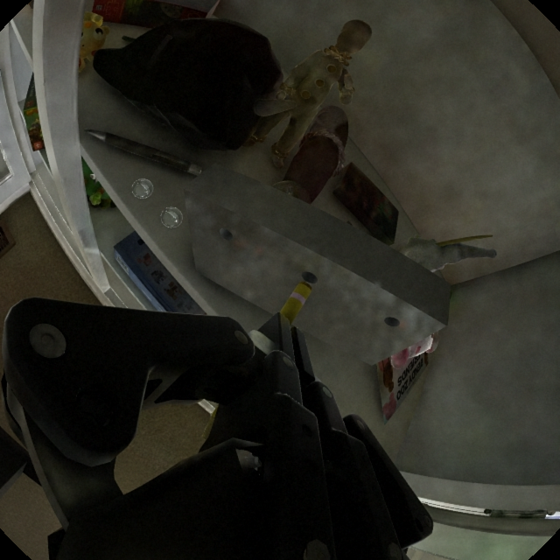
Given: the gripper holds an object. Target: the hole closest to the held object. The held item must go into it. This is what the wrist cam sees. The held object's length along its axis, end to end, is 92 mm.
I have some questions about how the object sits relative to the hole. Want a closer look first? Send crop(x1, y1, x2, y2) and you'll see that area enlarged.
crop(270, 240, 370, 340)
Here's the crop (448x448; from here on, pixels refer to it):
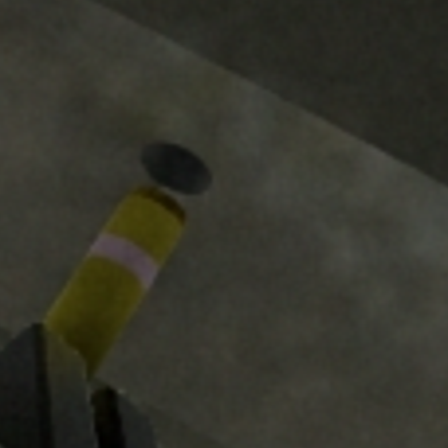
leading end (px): (159, 204)
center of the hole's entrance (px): (175, 168)
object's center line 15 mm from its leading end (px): (98, 302)
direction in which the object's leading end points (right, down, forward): [0.51, -0.73, 0.45]
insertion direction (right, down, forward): [0.44, -0.73, 0.52]
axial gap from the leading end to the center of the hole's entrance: 5.7 mm
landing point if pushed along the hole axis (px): (178, 170)
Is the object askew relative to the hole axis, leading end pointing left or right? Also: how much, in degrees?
right, 4 degrees
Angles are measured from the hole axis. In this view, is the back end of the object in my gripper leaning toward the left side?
Yes
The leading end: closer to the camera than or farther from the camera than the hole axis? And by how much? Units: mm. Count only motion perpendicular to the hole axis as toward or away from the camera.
0.0 mm
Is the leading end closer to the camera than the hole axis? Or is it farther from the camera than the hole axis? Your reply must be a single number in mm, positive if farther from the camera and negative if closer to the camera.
0.0
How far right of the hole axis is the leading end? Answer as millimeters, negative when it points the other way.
0.3
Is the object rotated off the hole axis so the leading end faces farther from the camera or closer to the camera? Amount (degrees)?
closer, 4 degrees
